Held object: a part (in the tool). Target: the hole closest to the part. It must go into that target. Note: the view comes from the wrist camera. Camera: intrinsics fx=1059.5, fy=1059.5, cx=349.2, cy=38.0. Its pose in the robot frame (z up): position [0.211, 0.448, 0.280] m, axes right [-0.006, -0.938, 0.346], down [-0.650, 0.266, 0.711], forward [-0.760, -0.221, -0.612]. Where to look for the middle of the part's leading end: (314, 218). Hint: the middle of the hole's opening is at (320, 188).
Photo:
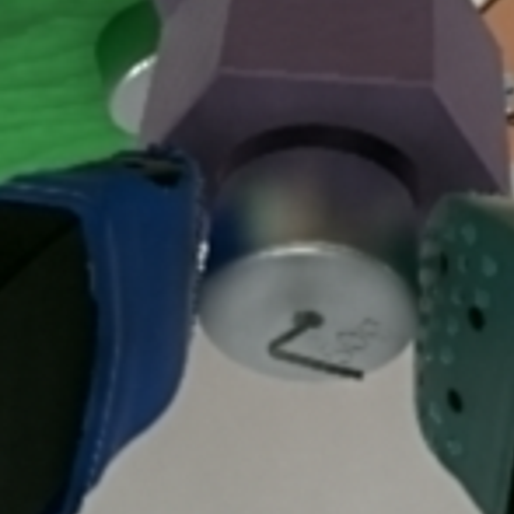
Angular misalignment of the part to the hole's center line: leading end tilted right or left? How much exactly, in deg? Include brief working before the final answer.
Leading end at (314, 218)
20 mm back along its center line: (304, 362)
If it were straight, that would be at (302, 375)
The difference has a component of 1.7 px right
At about 9.44 px/mm, that's 1.7 / 9.44 = 0.2 mm
Its rear end leans asin(0.2 / 20) = 1° that way, so its leading end points left
=> 1 degree left
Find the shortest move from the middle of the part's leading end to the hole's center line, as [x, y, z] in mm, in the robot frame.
[-0.3, -0.4, 0.2]
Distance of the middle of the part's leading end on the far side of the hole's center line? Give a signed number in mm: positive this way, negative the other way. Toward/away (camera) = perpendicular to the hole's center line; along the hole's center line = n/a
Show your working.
Leading end at (314, 218), hole at (320, 188)
Gap along the axis ≈ 4.6 mm
Pushed straight in, it lands at (317, 187)
Its miss has a component of 1.2 px towards the camera
Scale that way ≈ 4.76 px/mm
Offset = 1.2 / 4.76 = 0.3 mm
=> -0.3
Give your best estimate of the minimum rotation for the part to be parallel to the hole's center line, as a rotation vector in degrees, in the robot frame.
[-1, -7, 3]
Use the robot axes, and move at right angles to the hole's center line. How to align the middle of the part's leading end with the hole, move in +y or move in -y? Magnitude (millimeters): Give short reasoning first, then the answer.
Move right ≈ 0.4 mm, along [-0.07, -0.92, 0.39]
Move away from the camera ≈ 0.3 mm, along [-1.00, 0.09, 0.02]
y: 0.4 × -0.92 + 0.3 × 0.09 = -0.3 mm
=> 0.3 mm -y
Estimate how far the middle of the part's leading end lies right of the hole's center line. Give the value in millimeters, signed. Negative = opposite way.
-0.4
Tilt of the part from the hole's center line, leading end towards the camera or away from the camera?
away
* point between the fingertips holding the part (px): (314, 228)
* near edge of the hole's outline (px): (326, 124)
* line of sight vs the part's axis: 48 degrees
